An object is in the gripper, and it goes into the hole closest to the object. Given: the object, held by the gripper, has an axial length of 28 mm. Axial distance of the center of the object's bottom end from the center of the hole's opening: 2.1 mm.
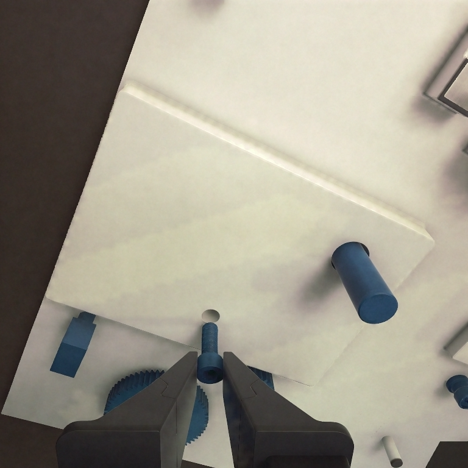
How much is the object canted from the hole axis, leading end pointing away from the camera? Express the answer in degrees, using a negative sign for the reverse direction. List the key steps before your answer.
Leading end at (210, 328)
20 mm back along its center line: (209, 360)
If it were straight, that would be at (209, 358)
The difference has a component of 2.5 px farther from the camera
At about 1.58 px/mm, that's 2.5 / 1.58 = 1.6 mm
Its rear end leans asin(1.6 / 20) = 5° that way, so its leading end points closer to the camera
Final answer: -5

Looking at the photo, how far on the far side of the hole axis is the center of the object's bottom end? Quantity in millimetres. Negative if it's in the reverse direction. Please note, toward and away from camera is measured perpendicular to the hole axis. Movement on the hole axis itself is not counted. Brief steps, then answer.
Leading end at (210, 328), hole at (210, 316)
Gap along the axis ≈ 2.1 mm
Pushed straight in, it lands at (210, 325)
Its miss has a component of 8.5 px farther from the camera
Scale that way ≈ 1.54 px/mm
Offset = 8.5 / 1.54 = 5.5 mm
Final answer: 5.5
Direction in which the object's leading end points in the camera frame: [-0.05, -0.56, 0.83]
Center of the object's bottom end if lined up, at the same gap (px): (210, 319)
